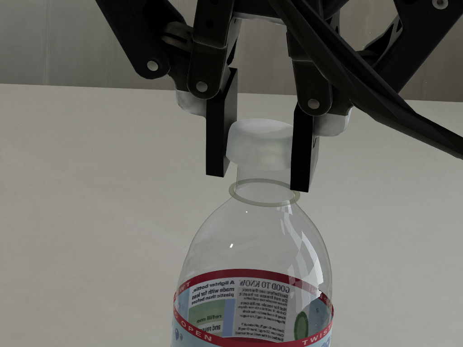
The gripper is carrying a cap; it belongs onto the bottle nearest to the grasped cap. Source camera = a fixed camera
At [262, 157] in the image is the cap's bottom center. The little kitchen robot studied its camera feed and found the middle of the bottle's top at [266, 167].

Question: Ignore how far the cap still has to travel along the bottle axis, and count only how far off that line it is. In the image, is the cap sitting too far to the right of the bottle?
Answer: No

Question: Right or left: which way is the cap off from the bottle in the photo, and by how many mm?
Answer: Left, 2.1 mm

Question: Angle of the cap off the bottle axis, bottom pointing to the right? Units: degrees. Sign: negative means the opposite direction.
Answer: -1

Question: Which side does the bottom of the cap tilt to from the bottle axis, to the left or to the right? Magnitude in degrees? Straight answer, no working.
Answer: Left, 1°

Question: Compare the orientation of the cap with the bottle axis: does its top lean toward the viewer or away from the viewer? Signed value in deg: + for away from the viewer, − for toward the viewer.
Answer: 1
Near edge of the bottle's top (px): [265, 177]
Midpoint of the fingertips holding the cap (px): [262, 169]
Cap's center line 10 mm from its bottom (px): [264, 132]
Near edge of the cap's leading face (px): [260, 170]
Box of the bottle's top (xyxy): [237, 156, 295, 178]
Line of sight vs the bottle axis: 69°
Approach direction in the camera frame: [-0.07, 0.93, 0.36]
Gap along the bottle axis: 4.6 mm
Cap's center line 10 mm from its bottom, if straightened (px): [264, 132]
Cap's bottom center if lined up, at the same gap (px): [267, 156]
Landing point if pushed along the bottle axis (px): [261, 168]
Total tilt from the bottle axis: 1°
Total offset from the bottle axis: 3.1 mm
